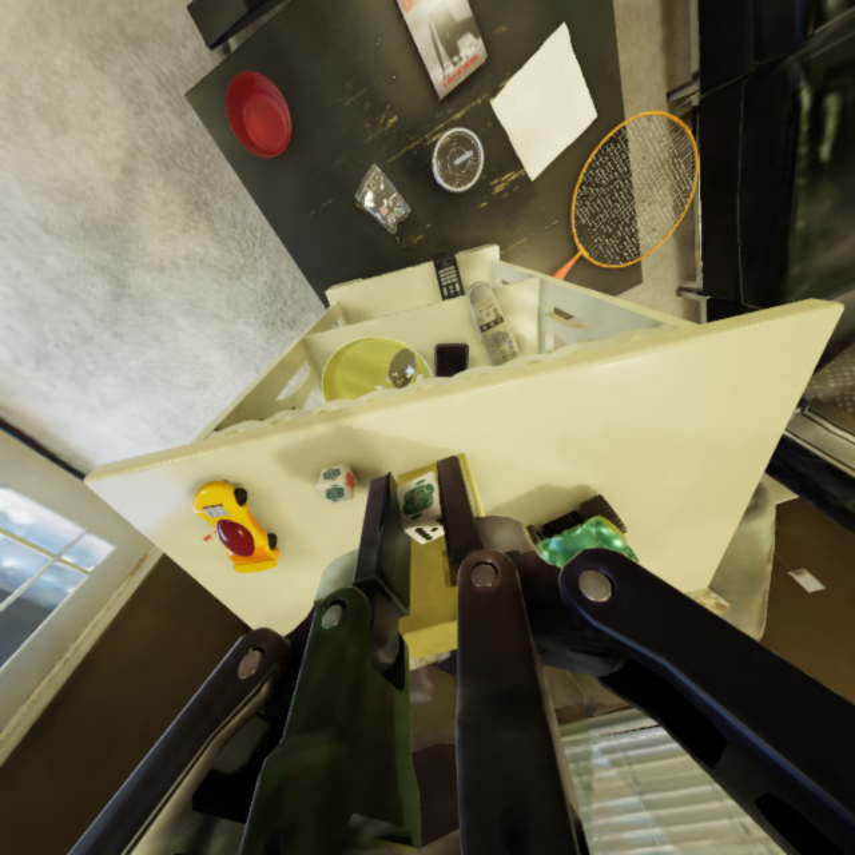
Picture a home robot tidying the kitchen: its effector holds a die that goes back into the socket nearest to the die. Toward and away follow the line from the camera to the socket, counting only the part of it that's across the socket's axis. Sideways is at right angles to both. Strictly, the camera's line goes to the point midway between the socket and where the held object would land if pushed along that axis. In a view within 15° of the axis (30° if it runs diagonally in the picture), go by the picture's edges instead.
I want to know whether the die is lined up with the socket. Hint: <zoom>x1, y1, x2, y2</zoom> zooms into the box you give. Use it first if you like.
<zoom>370, 450, 550, 630</zoom>
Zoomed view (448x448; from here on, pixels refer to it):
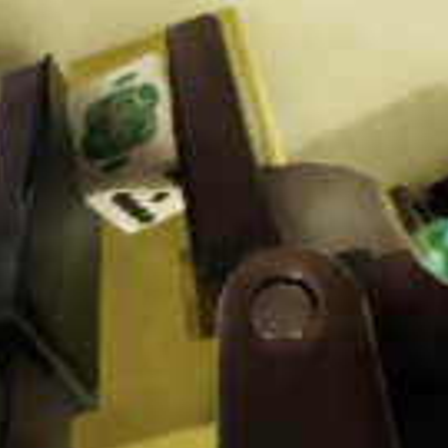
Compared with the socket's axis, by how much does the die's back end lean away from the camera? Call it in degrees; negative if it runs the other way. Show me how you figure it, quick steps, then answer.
If it were straight, the die would be seen about 44° from end-on
It's seen about 27° from end-on
Its back end leans 44 - 27 = 17° toward the camera, so its leading end points away from the camera
So: -17
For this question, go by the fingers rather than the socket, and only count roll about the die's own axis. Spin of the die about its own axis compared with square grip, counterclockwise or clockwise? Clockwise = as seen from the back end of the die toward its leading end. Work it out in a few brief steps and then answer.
Across its leading end, its midline runs from [112, 186] to [210, 140]
Square in the fingers, that would run from [110, 177] to [213, 148]
So it's rolled about 9° counterclockwise
So: Counterclockwise
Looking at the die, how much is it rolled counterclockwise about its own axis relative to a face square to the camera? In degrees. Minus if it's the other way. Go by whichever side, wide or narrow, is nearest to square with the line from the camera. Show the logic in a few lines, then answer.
Across its leading end, its midline runs from [112, 186] to [210, 140]
Square to the camera, that would run from [121, 203] to [200, 124]
So it's rolled about 22° clockwise
So: -22
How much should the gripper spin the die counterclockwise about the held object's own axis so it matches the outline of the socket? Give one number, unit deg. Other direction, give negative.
-7
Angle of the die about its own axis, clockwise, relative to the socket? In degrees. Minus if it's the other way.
-7
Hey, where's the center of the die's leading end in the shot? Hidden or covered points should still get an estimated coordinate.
[161, 163]
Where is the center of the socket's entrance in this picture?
[228, 280]
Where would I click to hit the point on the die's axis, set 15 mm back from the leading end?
[124, 123]
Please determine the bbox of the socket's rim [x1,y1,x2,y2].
[176, 223, 288, 343]
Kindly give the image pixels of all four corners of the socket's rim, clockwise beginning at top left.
[176, 251], [266, 223], [288, 315], [187, 343]
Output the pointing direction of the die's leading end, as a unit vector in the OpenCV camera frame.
[0.33, 0.56, 0.76]
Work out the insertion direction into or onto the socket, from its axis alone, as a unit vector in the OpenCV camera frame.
[0.36, 0.77, 0.52]
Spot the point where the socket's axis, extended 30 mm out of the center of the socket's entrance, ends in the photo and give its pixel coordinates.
[166, 168]
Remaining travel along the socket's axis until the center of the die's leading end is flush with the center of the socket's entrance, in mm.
31.7 mm
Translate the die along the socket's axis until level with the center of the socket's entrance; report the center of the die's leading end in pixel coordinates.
[228, 282]
